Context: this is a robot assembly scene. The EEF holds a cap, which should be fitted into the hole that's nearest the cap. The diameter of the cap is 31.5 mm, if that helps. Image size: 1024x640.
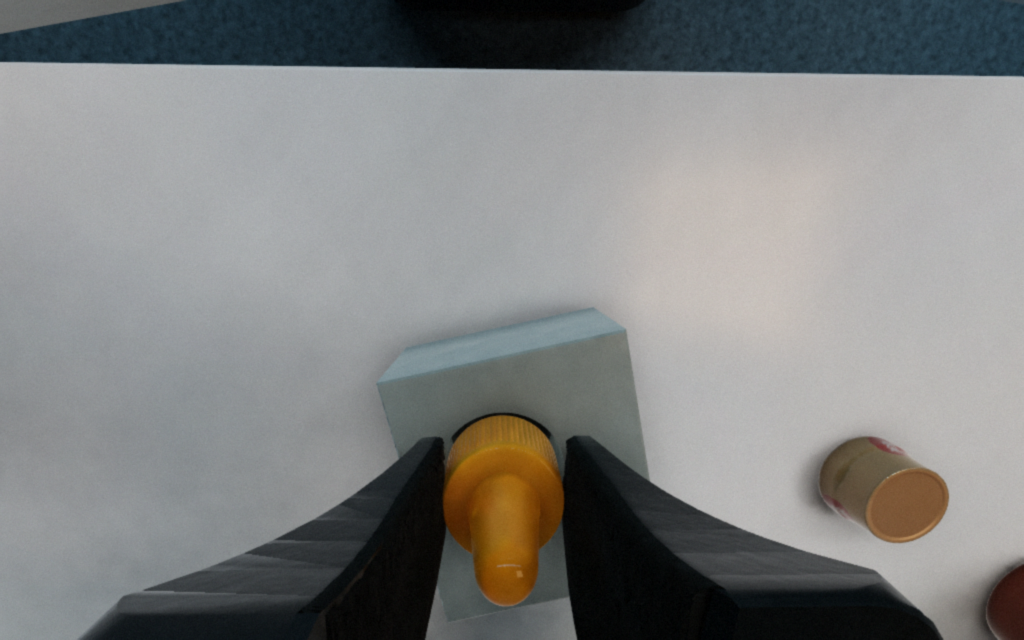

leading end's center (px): x=502, y=467
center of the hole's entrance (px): x=502, y=470
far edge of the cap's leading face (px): x=503, y=519
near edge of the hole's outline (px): x=500, y=412
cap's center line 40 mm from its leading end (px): x=506, y=564
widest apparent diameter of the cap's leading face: 109 px
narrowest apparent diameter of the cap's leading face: 104 px
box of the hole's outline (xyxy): [439, 412, 564, 525]
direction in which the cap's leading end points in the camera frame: [-0.04, -0.08, 1.00]
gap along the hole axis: 0.0042 m
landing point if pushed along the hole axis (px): x=501, y=459
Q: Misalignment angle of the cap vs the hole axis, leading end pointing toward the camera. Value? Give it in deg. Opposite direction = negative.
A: -7
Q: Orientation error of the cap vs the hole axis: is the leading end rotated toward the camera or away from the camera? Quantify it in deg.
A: away, 7°
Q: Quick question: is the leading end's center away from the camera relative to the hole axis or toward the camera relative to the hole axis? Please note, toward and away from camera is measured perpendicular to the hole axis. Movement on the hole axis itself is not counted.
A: toward
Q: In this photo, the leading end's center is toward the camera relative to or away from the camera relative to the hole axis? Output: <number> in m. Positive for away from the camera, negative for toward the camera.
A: -0.0036
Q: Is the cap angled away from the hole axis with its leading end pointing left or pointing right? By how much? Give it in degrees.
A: 0°
